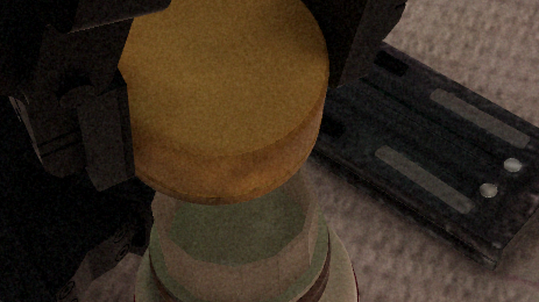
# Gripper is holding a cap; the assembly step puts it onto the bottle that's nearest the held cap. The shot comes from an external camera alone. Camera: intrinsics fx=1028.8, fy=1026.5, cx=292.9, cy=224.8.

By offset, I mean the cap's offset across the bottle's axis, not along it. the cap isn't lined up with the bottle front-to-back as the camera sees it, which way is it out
back, away from the camera
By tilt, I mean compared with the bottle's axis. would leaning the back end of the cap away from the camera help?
yes
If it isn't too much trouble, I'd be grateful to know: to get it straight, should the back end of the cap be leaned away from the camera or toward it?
Away
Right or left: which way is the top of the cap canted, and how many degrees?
Right, 5 degrees
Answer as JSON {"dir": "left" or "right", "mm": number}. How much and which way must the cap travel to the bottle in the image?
{"dir": "right", "mm": 2}
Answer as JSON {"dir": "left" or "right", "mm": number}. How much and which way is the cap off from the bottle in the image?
{"dir": "left", "mm": 2}
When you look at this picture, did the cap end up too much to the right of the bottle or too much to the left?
left
